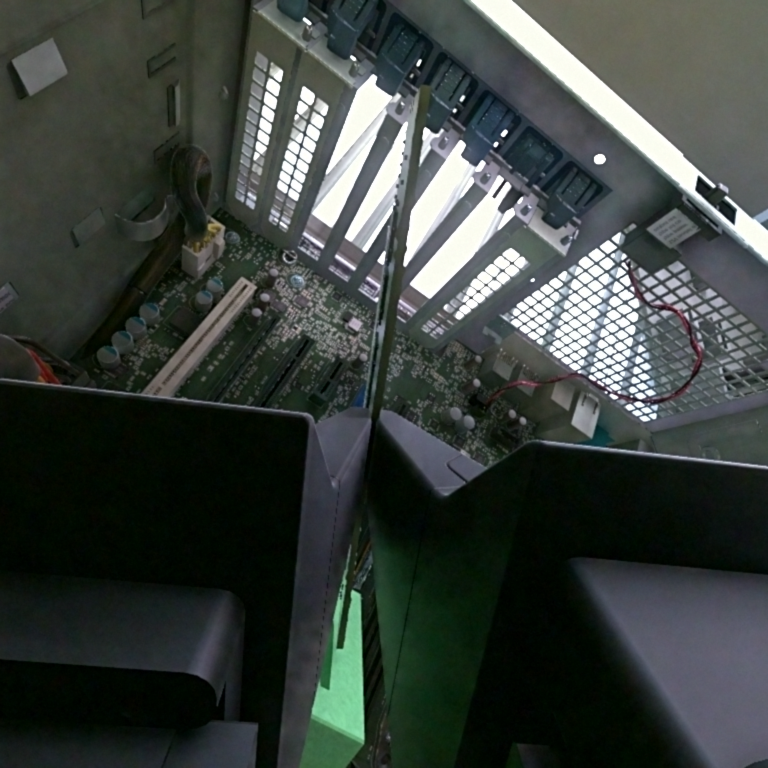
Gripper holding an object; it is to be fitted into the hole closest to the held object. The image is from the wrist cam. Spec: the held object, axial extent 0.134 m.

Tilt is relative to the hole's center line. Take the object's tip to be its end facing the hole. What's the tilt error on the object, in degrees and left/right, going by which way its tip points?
18° right
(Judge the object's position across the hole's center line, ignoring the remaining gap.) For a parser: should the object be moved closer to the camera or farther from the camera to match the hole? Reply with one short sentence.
It should be moved closer to the camera.
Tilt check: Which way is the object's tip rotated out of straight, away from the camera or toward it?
The tip is rotated 26° away from the camera.
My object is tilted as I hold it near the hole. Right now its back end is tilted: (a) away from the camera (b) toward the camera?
b
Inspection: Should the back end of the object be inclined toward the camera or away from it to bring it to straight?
The back end should be inclined 26° away from the camera.
